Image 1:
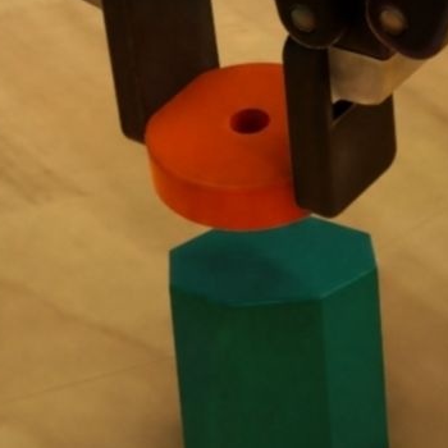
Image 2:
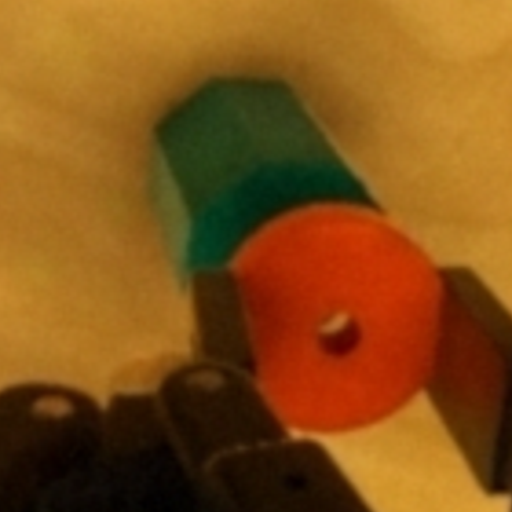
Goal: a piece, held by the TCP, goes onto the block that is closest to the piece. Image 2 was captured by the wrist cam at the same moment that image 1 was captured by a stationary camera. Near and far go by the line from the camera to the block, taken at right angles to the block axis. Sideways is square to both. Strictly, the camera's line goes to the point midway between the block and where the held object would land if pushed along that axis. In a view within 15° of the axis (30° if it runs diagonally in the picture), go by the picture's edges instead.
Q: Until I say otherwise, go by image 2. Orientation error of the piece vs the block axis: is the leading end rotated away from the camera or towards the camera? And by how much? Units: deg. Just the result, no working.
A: 16° away
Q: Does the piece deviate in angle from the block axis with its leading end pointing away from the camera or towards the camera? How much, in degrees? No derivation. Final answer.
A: 16° away
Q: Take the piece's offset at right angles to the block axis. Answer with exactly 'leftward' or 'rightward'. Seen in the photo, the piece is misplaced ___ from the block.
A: rightward
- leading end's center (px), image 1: (254, 166)
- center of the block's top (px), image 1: (271, 257)
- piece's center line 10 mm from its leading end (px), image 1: (248, 122)
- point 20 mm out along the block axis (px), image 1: (263, 155)
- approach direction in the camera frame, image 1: [0.09, 0.92, 0.38]
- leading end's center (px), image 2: (326, 309)
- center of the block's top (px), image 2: (286, 256)
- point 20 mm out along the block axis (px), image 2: (320, 321)
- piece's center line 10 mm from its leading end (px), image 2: (338, 333)
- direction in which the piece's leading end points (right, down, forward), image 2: [-0.03, -0.33, 0.94]
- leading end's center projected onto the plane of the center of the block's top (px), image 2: (296, 252)
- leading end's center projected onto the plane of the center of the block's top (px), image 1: (261, 256)
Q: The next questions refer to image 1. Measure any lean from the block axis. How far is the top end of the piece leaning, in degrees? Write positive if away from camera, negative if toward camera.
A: -16°
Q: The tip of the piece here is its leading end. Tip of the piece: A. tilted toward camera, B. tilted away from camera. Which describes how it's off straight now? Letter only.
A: B
